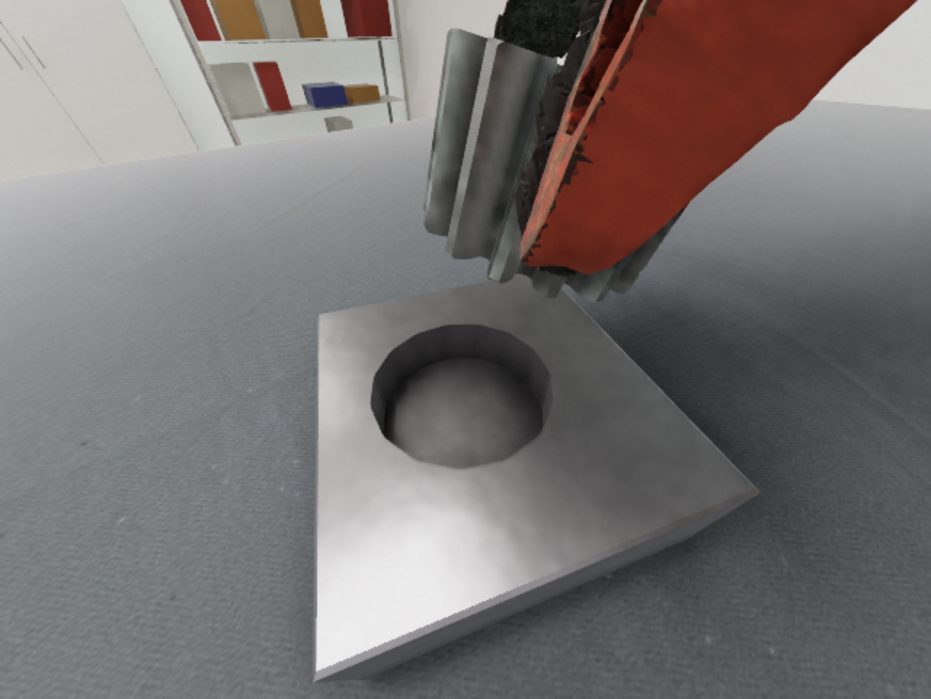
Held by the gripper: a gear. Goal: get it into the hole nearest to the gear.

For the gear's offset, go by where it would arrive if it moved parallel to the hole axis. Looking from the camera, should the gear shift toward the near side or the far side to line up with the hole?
Near side
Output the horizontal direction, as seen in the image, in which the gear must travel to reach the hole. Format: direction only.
left
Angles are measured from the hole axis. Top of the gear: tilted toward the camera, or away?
Away
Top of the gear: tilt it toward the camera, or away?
Toward
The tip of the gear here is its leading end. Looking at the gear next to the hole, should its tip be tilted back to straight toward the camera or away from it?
Its tip should be tilted back away from the camera.
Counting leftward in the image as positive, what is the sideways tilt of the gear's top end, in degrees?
-14.1°
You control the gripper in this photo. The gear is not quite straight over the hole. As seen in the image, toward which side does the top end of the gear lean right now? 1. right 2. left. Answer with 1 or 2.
1
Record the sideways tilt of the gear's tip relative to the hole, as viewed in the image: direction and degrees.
Left, 14.1°
